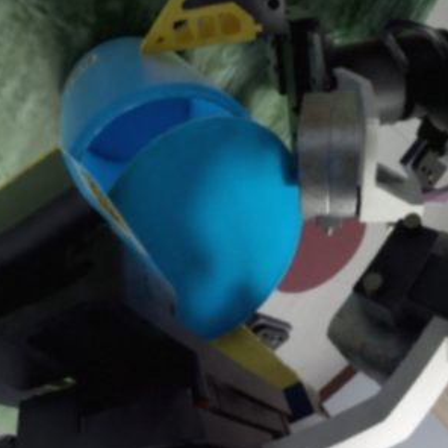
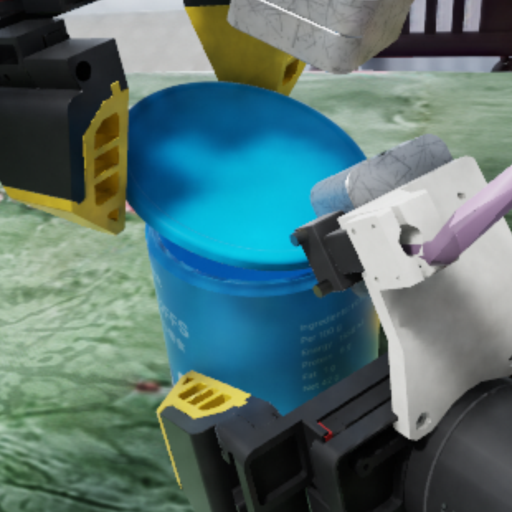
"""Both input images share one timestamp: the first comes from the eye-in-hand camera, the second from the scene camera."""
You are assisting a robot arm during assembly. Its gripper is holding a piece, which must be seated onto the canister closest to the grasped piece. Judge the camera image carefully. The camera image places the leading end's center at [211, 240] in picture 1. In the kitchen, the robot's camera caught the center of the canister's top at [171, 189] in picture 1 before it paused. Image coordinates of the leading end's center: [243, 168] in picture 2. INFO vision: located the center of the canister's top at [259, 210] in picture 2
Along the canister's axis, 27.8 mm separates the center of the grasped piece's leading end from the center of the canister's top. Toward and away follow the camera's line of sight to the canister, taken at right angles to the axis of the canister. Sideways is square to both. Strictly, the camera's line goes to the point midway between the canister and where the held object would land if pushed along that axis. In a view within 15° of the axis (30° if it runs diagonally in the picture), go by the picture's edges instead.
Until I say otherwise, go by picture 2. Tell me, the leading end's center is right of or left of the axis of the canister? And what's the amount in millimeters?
Left, 4.8 mm
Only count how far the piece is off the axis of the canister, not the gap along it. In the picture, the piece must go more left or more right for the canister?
More right
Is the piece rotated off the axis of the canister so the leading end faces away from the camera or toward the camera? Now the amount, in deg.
Away, 9 degrees
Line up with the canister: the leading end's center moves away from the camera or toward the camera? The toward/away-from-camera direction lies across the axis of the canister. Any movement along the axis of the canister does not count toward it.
Away
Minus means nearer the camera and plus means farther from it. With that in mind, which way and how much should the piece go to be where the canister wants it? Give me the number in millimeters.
+11.0 mm
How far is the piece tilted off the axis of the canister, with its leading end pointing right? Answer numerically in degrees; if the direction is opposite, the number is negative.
-17
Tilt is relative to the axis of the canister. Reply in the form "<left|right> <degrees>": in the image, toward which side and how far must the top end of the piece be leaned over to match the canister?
left 17
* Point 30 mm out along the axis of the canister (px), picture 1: [193, 231]
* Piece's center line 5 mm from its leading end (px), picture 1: [218, 244]
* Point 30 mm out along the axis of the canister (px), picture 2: [254, 147]
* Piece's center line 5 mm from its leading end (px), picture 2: [246, 158]
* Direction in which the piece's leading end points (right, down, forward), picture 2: [-0.15, 0.75, 0.64]
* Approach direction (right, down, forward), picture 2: [0.14, 0.85, 0.50]
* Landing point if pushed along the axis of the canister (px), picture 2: [248, 227]
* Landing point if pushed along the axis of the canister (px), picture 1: [189, 202]
